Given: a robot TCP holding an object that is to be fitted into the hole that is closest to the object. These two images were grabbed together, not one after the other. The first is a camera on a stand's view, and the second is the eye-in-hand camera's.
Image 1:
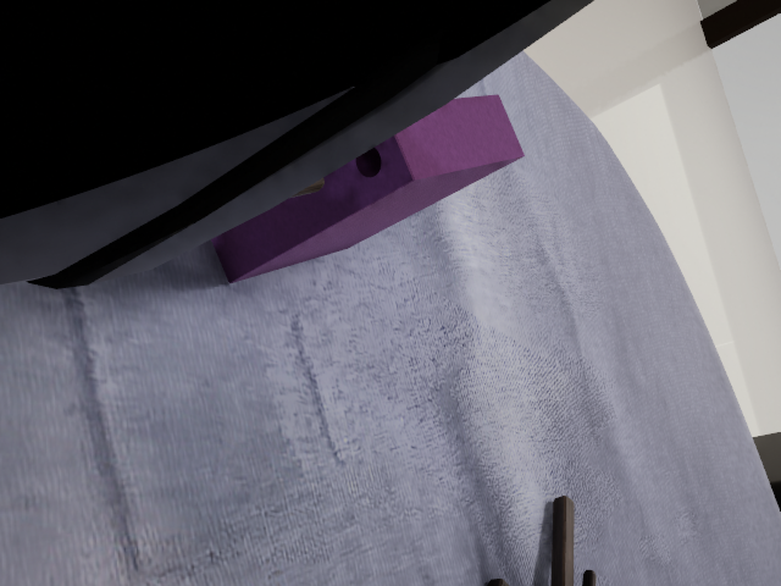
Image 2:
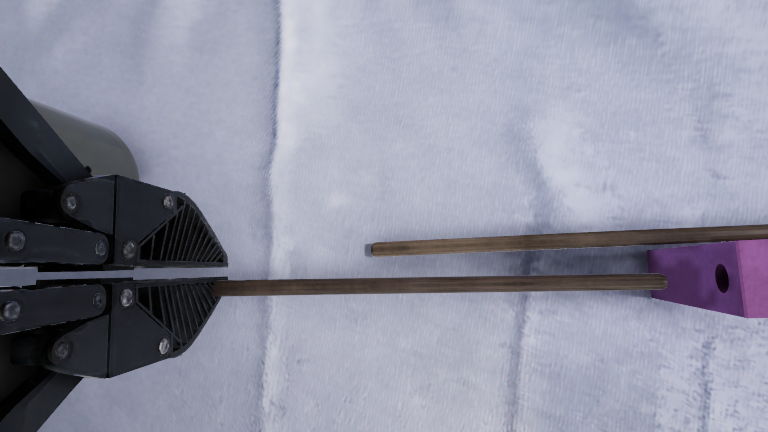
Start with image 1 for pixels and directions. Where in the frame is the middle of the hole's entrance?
(368, 161)
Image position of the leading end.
(319, 180)
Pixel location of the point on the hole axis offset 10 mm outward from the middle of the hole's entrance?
(340, 166)
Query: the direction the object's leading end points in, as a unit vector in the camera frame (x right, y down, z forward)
[0.68, -0.25, 0.69]
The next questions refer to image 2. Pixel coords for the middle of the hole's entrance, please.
(721, 278)
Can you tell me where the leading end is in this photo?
(666, 281)
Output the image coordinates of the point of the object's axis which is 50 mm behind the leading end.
(483, 284)
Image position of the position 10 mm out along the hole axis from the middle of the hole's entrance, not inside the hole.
(678, 279)
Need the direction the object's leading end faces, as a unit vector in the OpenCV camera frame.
[0.94, -0.06, -0.34]
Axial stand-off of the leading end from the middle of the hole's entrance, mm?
11.1 mm
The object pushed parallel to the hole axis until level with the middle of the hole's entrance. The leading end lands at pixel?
(711, 279)
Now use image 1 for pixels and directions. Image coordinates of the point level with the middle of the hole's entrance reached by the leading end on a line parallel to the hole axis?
(350, 174)
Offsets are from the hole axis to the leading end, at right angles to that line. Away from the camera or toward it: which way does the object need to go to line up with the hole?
toward
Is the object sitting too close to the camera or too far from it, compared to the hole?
Too far
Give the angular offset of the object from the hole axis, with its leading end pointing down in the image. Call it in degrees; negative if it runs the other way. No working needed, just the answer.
-1
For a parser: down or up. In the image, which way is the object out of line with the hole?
down
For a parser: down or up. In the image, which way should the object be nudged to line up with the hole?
up
